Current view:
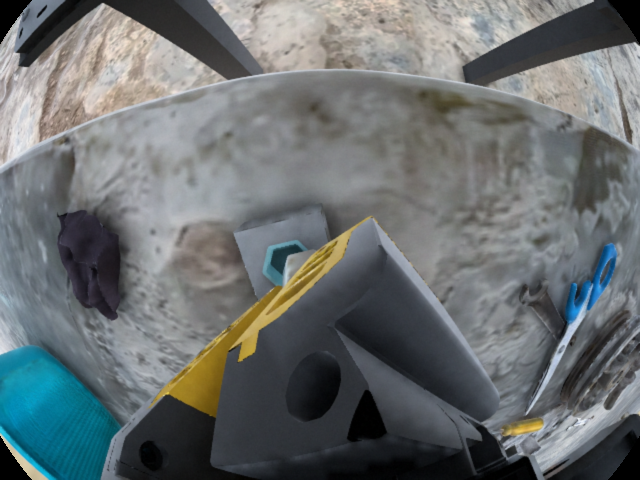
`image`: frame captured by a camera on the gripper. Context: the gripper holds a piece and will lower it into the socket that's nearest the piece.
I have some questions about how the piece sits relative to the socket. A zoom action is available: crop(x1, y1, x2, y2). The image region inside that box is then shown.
crop(230, 200, 380, 350)
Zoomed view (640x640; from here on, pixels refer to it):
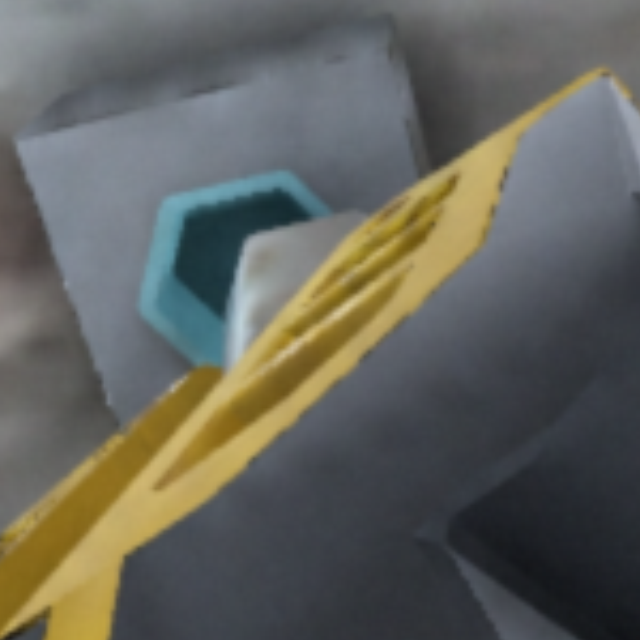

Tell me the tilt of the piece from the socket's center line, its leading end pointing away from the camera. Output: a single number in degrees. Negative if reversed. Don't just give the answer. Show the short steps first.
Leading end at (327,294)
10 mm back along its center line: (334,372)
If it were straight, that would be at (319,344)
The difference has a component of 26.5 px away from the camera
At about 10.5 px/mm, that's 26.5 / 10.5 = 2.5 mm
Its tail end leans asin(2.5 / 10) = 14° that way, so its leading end points towards the camera
Answer: -14

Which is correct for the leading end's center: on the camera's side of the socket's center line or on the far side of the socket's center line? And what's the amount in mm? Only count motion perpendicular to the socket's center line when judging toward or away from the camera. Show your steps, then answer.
Leading end at (327,294), socket at (255,286)
Gap along the axis ≈ 5.2 mm
Pushed straight in, it lands at (331,271)
Its miss has a component of 33.1 px towards the camera
Scale that way ≈ 9.46 px/mm
Offset = 33.1 / 9.46 = 3.5 mm
Answer: 3.5 mm to the camera's side

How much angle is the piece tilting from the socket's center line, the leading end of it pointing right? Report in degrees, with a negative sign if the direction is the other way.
-11

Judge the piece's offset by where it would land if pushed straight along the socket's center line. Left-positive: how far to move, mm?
6.7 mm
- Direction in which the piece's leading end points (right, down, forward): [-0.10, -0.58, 0.81]
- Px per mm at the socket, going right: 10.4
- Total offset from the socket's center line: 7.6 mm
